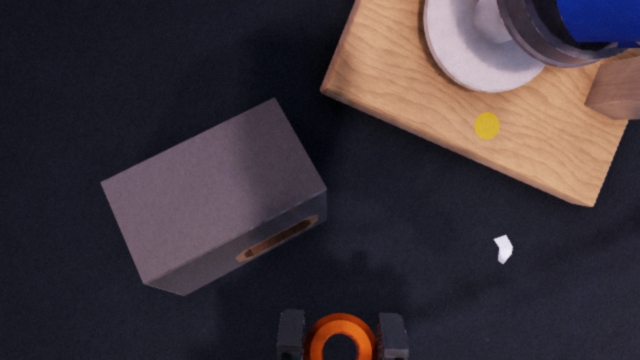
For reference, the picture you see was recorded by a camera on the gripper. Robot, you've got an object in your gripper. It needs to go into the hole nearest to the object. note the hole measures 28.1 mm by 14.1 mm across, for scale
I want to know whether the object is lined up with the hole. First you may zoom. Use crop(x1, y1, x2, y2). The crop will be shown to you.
crop(120, 120, 360, 360)
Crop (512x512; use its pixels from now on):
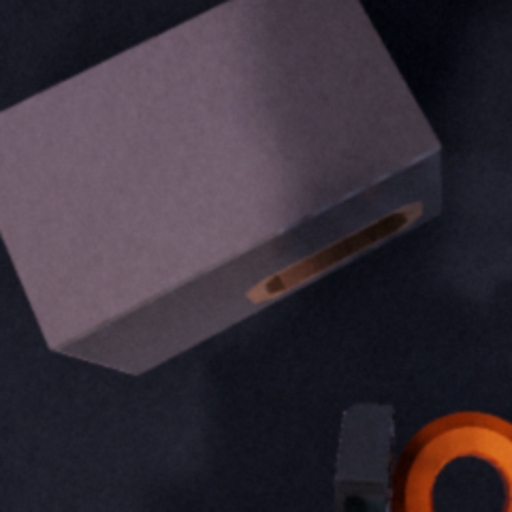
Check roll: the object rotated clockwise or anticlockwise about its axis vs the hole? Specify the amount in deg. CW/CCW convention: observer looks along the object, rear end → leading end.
2 deg clockwise
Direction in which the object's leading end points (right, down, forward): [-0.47, -0.84, 0.27]
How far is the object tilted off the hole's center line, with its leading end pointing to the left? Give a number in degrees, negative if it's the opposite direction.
0
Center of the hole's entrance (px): [337, 253]
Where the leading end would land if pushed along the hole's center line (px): [340, 247]
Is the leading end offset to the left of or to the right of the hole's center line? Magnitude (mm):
0.9 mm right
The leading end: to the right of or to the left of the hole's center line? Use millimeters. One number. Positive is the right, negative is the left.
0.9
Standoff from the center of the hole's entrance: 33.8 mm
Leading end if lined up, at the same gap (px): [427, 426]
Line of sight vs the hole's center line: 78 deg
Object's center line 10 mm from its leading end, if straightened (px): [461, 478]
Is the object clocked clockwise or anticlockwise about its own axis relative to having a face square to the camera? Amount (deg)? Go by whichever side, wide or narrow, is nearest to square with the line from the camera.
2 deg clockwise
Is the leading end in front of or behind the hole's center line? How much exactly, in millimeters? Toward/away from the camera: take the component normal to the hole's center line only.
2.5 mm in front
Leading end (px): [432, 422]
